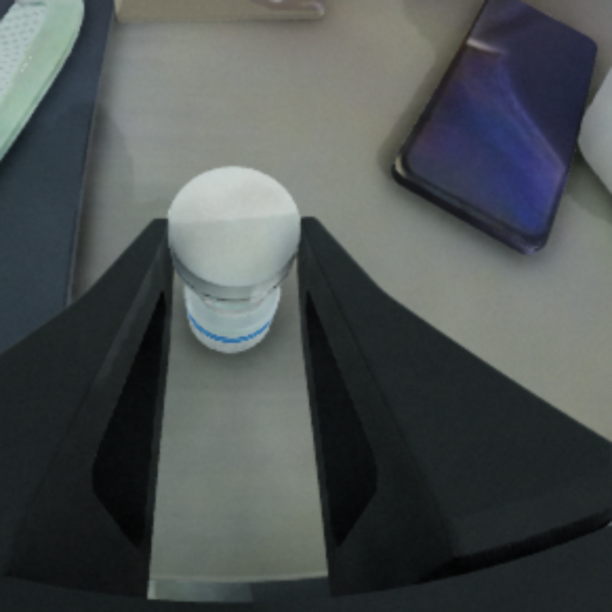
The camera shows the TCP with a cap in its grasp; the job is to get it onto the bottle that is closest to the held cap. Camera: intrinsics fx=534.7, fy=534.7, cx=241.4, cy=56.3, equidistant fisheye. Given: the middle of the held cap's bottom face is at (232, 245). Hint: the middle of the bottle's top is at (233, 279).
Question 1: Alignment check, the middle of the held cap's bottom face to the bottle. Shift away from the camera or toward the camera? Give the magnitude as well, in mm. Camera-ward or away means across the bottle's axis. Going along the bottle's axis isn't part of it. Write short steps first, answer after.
Bottom at (232, 245), bottle at (233, 279)
Gap along the axis ≈ 39.2 mm
Pushed straight on, it lands at (229, 297)
Its miss has a component of 18.4 px toward the camera
Scale that way ≈ 3.25 px/mm
Offset = 18.4 / 3.25 = 5.7 mm
So: away, 5.7 mm

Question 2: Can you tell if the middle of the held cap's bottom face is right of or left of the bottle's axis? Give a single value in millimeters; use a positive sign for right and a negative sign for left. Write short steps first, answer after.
Bottom at (232, 245), bottle at (233, 279)
Gap along the axis ≈ 39.2 mm
Pushed straight on, it lands at (229, 297)
Its miss has a component of 2.4 px left
Scale that way ≈ 3.54 px/mm
Offset = 2.4 / 3.54 = 0.7 mm
So: -0.7
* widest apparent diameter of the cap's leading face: 126 px
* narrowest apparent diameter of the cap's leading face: 115 px
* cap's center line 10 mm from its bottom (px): (233, 227)
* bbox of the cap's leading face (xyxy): [169, 189, 295, 305]
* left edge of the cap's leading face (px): (169, 239)
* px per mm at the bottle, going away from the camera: 3.2
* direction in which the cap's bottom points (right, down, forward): [-0.04, 0.66, 0.75]
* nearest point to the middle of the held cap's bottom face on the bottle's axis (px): (237, 222)
